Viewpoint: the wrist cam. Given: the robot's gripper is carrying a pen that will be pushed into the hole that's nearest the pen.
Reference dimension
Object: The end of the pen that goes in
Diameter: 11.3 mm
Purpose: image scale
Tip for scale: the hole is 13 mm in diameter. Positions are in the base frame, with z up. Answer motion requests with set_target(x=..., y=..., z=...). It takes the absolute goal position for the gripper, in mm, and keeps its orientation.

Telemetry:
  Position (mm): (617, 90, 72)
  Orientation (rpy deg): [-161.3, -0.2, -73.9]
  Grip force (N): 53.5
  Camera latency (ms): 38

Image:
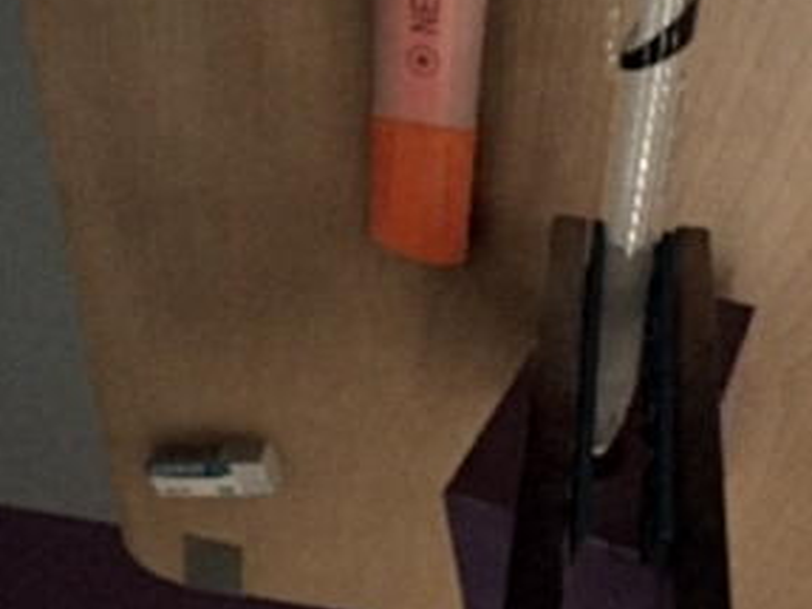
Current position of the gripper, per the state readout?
(617, 90, 72)
